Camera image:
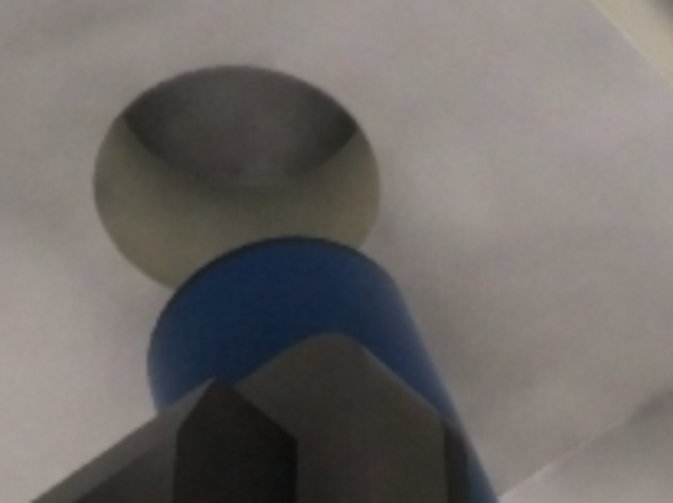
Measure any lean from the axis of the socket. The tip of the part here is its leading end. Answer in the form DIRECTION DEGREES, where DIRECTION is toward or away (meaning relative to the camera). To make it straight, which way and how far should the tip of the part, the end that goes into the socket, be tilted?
toward 7

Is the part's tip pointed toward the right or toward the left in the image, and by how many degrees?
Toward the left, 11°

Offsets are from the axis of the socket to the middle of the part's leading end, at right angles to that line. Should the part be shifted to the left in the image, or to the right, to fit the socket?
It should be shifted to the left.

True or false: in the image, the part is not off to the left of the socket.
True

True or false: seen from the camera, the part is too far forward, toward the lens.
False

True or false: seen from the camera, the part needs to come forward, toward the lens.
True

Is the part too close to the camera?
No.
